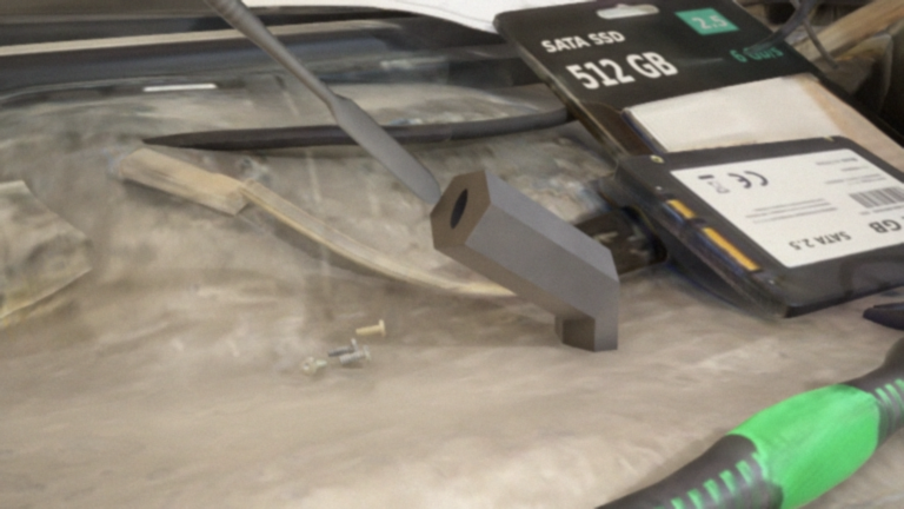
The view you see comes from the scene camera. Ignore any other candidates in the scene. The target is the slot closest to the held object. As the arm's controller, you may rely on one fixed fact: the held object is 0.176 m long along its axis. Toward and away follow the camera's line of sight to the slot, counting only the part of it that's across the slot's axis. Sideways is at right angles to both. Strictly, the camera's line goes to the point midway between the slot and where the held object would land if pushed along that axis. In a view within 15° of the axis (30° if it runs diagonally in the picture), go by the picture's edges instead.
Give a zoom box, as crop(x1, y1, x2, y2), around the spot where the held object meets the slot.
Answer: crop(320, 100, 490, 270)
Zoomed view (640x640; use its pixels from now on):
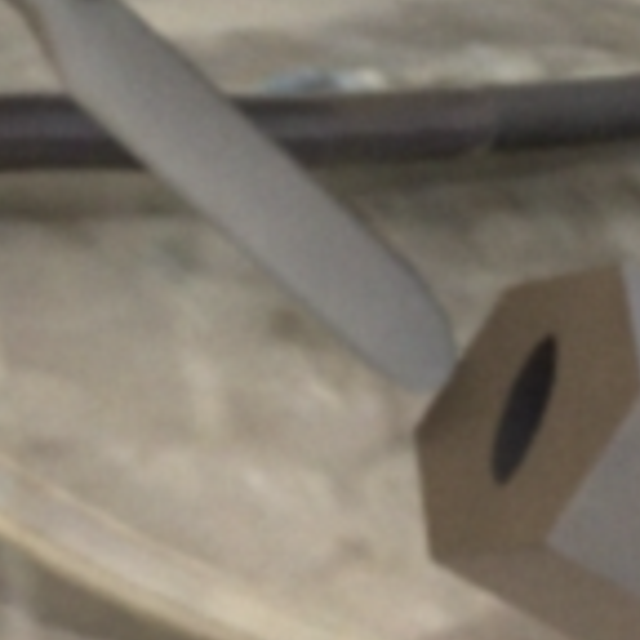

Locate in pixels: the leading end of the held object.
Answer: (449, 371)

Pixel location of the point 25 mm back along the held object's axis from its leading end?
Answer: (141, 89)

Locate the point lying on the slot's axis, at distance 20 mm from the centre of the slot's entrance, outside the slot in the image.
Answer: (235, 236)

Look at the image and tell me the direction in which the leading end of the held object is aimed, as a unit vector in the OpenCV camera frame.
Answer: [0.59, 0.51, 0.62]

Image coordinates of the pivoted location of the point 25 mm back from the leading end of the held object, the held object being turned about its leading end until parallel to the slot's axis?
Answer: (81, 150)

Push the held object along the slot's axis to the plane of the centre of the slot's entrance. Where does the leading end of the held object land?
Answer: (480, 389)

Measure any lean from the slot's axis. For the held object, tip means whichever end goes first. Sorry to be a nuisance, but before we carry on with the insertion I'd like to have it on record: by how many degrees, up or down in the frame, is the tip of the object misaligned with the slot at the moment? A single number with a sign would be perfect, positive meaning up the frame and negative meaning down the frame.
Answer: -9°

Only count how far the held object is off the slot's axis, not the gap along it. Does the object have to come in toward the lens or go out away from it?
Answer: in

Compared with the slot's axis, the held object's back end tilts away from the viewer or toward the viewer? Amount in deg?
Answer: Toward, 4°

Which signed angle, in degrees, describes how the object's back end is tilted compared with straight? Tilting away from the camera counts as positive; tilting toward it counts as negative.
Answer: -4°

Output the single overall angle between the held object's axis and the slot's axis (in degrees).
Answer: 10°
